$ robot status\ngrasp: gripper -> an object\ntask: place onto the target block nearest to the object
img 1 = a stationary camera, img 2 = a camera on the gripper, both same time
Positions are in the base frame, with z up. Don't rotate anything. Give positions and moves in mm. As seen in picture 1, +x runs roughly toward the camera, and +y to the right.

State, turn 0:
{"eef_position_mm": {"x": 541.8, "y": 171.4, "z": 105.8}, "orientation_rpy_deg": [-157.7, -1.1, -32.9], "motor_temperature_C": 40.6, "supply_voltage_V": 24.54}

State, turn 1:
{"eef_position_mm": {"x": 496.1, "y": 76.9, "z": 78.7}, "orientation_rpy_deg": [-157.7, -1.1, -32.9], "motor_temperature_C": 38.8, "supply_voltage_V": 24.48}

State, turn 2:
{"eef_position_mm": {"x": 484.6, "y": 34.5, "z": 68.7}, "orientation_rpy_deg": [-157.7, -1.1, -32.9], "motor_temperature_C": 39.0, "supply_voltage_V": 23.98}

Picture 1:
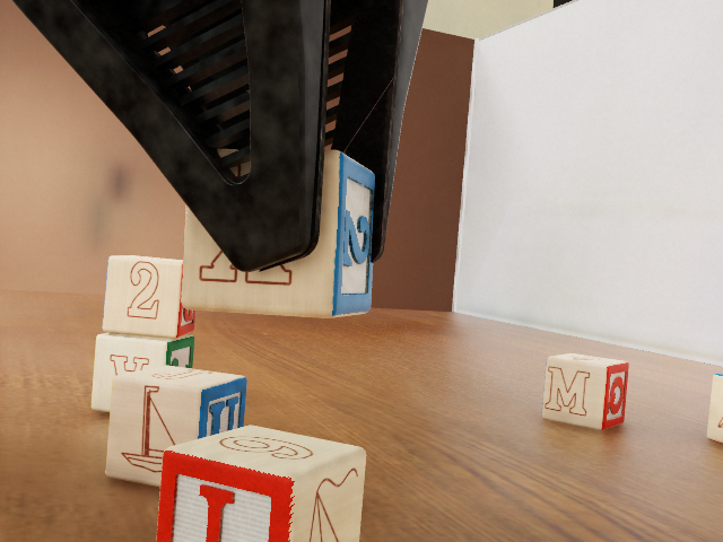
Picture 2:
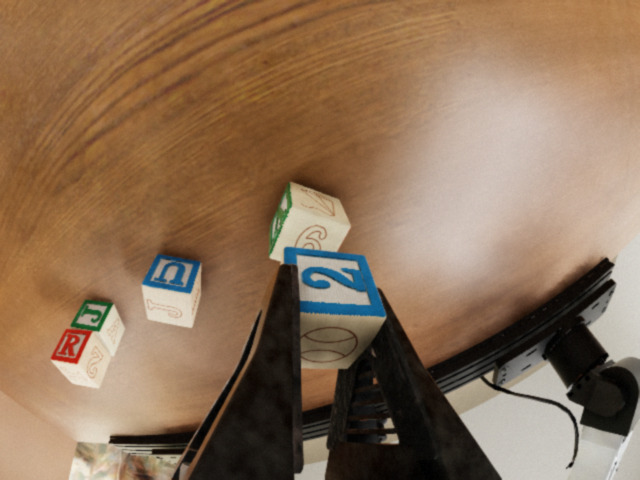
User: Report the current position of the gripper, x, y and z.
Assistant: {"x": 484.6, "y": 34.5, "z": 68.7}
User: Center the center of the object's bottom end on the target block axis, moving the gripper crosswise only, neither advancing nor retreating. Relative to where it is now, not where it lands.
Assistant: {"x": -0.3, "y": -0.3, "z": 0.0}
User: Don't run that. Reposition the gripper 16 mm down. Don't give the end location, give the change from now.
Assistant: {"x": 0.0, "y": 0.0, "z": -16.0}
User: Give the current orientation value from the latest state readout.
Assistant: [-157.7, -1.1, -32.9]
